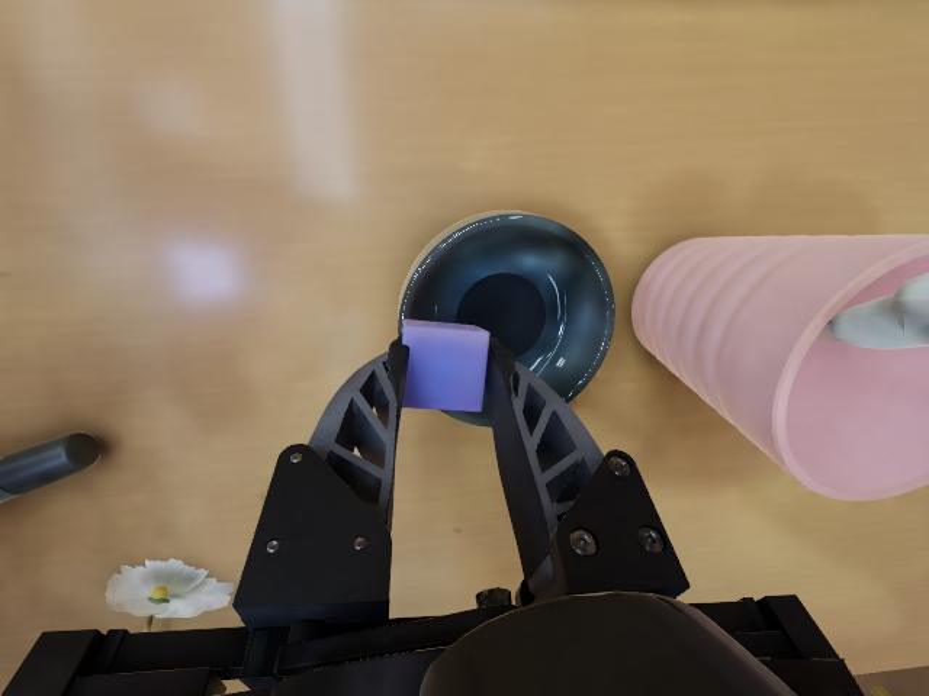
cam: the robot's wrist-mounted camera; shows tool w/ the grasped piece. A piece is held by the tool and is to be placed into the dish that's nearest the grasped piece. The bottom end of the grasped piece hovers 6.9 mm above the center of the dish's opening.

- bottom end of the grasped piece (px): (437, 356)
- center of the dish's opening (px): (510, 330)
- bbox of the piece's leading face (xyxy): [398, 318, 476, 393]
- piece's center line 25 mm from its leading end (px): (443, 368)
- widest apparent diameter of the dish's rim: 203 px
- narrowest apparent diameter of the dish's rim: 186 px
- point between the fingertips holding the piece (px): (439, 352)
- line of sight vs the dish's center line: 20.5°
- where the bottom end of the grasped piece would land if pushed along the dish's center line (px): (436, 351)
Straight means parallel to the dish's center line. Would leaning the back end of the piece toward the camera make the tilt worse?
Yes
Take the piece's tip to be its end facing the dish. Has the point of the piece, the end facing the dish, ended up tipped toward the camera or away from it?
Away from it
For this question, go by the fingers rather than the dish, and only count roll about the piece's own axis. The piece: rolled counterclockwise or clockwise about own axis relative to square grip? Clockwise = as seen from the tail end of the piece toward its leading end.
clockwise
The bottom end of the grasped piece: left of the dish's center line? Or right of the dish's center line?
left
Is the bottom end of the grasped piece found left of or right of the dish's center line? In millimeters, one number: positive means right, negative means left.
-32.3
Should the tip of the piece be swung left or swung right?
It should be swung right.
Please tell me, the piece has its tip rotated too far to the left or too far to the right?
Too far to the left.
